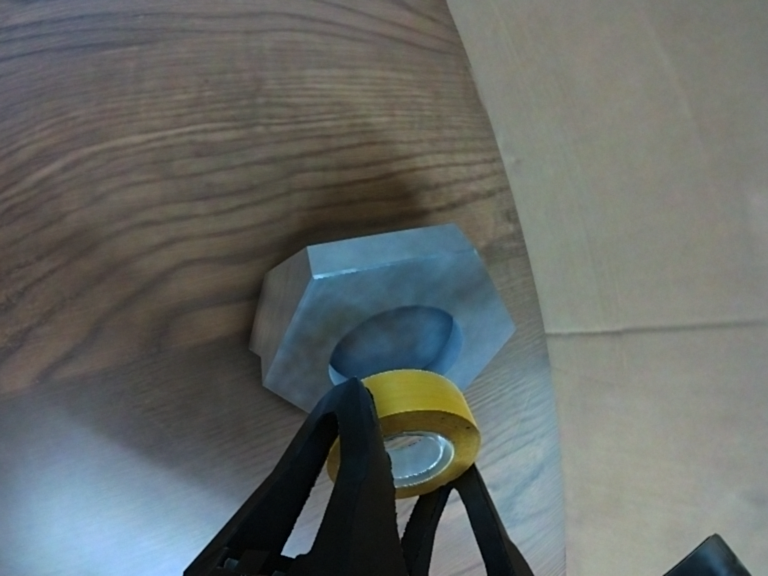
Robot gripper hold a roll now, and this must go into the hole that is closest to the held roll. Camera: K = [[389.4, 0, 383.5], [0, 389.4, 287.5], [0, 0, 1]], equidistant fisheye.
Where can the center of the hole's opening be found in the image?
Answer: (398, 359)
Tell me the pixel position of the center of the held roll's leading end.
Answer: (395, 422)
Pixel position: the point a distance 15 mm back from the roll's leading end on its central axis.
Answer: (403, 453)
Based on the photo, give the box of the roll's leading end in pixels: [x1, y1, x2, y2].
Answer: [323, 368, 464, 463]
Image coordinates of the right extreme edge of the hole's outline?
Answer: (462, 334)
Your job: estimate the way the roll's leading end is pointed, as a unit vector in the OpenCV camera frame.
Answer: [-0.16, -0.49, 0.86]
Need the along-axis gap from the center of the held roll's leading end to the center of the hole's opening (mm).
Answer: 30 mm
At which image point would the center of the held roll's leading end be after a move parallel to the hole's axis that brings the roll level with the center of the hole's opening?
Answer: (376, 364)
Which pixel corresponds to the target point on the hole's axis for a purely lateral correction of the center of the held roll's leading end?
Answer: (420, 415)
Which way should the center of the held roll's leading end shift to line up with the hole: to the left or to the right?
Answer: Right
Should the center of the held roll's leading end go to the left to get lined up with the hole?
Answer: No
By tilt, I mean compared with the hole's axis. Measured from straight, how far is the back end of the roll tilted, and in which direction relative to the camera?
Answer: 10°, toward the camera
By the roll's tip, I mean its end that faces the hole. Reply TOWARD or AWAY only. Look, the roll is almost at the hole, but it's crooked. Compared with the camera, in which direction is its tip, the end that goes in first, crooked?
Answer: AWAY
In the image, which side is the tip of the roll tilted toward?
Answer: Right
